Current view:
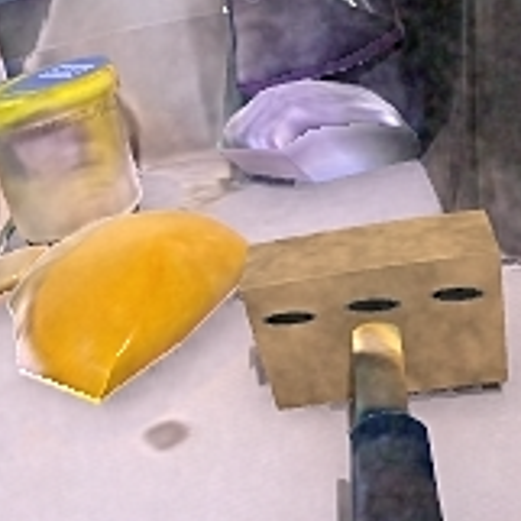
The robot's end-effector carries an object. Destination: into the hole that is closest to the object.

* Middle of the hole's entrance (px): [372, 305]
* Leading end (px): [375, 323]
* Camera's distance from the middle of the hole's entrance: 21.9 cm
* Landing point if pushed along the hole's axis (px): [375, 318]
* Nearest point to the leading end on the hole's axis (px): [373, 309]
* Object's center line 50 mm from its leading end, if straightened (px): [382, 438]

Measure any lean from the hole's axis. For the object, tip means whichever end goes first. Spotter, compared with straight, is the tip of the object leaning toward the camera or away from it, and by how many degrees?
Away from the camera, 3°

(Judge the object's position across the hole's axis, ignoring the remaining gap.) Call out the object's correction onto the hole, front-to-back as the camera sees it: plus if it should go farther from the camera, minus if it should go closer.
-4.6 mm

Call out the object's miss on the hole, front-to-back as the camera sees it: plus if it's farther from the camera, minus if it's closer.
+4.6 mm

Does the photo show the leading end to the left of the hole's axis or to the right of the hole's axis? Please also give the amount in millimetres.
Right, 0.4 mm

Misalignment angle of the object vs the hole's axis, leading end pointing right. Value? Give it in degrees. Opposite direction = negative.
-1

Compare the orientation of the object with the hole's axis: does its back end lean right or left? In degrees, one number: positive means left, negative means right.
-1
